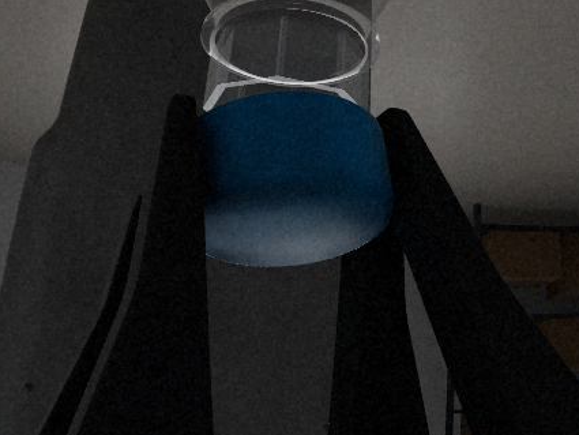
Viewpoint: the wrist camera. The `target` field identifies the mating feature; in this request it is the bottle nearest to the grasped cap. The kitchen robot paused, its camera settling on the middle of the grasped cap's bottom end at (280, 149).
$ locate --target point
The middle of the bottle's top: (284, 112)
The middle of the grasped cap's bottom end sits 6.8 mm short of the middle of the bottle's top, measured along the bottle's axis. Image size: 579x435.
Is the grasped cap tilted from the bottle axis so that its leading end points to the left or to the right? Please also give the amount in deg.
9° left
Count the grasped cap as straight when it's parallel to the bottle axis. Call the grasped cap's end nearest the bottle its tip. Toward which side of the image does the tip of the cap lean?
Left
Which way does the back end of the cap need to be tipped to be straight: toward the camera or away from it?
The back end needs to be tipped away from the camera.
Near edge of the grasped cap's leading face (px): (282, 88)
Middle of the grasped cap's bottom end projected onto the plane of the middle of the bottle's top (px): (283, 110)
